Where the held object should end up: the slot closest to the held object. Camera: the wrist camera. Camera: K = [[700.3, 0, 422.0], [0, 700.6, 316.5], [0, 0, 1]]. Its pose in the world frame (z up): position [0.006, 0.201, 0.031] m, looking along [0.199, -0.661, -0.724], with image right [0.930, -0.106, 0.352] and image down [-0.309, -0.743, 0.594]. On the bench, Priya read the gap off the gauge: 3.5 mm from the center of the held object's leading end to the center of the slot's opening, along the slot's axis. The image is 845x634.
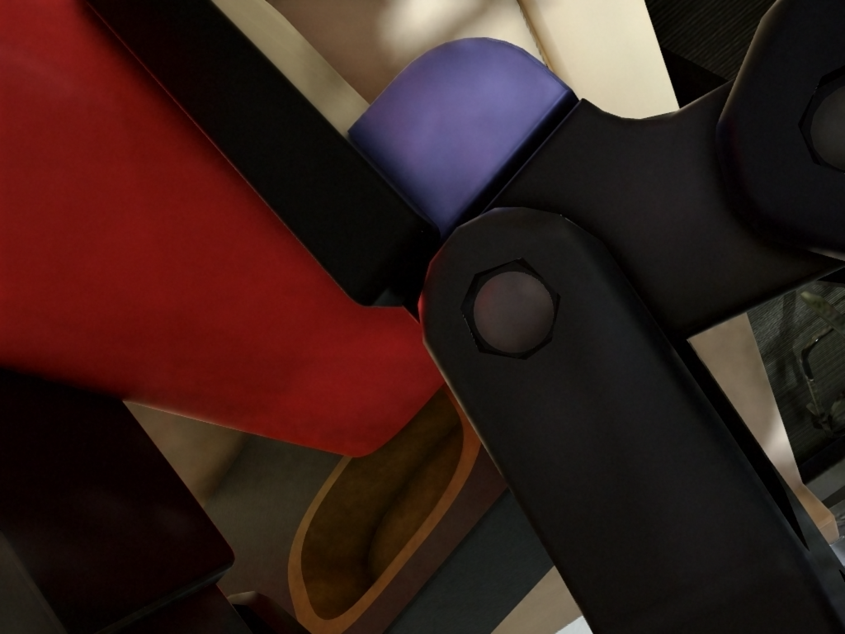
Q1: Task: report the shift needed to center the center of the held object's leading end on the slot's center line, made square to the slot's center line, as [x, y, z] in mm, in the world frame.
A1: [-16.2, -17.2, 11.0]
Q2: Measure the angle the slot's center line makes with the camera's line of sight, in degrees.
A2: 53°
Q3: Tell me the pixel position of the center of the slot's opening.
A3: (374,501)
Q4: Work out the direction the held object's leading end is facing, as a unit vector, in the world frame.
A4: [0.65, -0.75, -0.10]
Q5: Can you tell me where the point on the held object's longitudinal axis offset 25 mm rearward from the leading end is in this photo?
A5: (289,287)
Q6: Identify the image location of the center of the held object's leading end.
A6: (417,341)
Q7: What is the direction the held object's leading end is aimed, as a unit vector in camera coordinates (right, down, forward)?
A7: [0.65, 0.30, 0.70]
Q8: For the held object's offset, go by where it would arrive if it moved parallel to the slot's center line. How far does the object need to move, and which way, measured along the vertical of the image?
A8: 25.5 mm toward the bottom
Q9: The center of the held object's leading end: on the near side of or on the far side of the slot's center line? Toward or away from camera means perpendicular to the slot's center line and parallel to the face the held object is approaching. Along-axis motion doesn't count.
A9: near side
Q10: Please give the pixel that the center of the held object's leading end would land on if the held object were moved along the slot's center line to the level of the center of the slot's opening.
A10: (434,347)
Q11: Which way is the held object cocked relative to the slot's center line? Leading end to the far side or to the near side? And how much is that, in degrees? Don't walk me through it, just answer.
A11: far side, 8°
